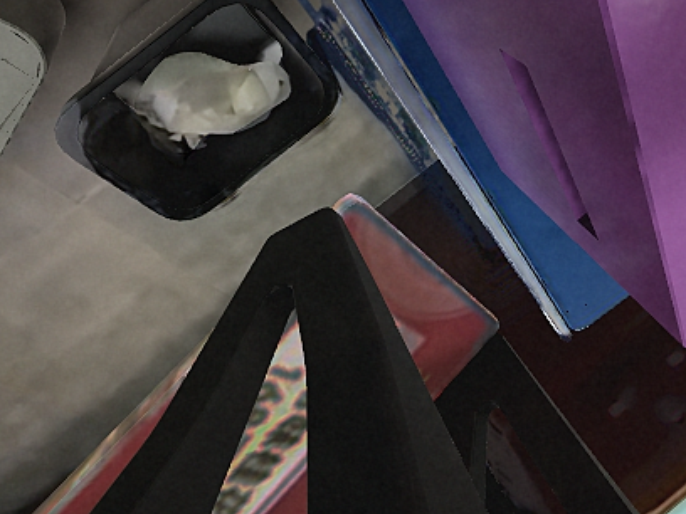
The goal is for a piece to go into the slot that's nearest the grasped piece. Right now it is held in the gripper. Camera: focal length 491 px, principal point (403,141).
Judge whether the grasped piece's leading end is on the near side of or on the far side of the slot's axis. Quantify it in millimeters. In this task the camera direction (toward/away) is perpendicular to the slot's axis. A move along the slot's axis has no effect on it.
near side, 2.6 mm

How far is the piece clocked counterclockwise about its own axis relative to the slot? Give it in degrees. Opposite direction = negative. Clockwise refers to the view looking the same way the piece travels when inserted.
5.5

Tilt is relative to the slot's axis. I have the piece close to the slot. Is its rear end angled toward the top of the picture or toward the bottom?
Bottom
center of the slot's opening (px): (557,160)
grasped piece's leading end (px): (438,266)
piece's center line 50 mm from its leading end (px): (269,446)
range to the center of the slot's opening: 11.3 cm
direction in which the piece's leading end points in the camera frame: [0.70, -0.71, 0.08]
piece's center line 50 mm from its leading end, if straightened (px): (252,415)
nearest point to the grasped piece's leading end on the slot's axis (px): (434,259)
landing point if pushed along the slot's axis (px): (565,165)
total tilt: 8.1 degrees
